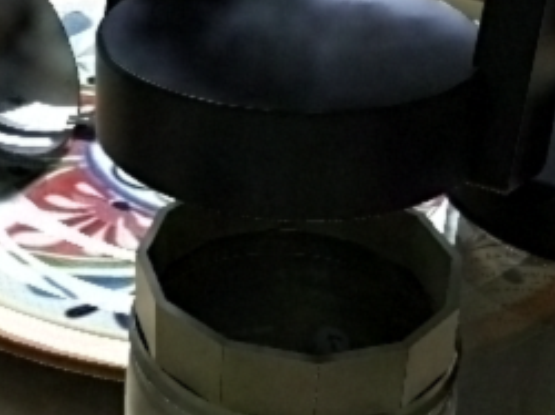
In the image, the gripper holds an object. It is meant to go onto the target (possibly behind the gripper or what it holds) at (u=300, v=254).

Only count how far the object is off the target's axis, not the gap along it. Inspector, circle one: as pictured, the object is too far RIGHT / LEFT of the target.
Left
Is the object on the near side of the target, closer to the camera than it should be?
No
